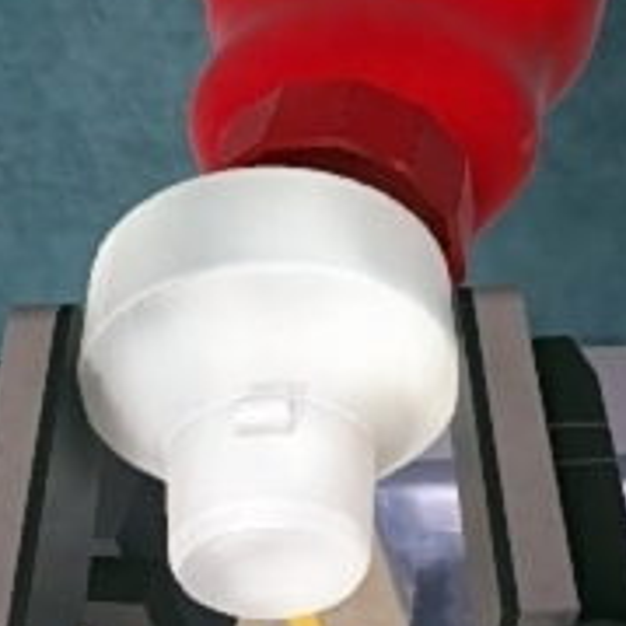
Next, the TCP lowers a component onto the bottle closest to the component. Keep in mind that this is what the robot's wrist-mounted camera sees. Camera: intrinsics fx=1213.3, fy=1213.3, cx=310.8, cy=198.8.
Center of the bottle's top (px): (327, 251)
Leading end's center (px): (270, 294)
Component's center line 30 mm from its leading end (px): (270, 523)
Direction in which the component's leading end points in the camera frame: [-0.02, -0.70, 0.72]
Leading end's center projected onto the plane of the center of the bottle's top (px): (295, 221)
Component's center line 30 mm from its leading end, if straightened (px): (204, 496)

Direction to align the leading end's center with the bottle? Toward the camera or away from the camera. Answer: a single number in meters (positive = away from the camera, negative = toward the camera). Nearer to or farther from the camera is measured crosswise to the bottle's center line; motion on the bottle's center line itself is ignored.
0.003

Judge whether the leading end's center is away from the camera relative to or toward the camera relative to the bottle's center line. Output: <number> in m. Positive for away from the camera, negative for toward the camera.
-0.003

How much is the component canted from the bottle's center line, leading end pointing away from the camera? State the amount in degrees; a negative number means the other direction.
-4.5

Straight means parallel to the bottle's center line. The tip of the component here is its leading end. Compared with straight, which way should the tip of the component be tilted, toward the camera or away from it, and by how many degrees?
Away from the camera, 4.5°
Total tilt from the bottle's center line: 14.2 degrees
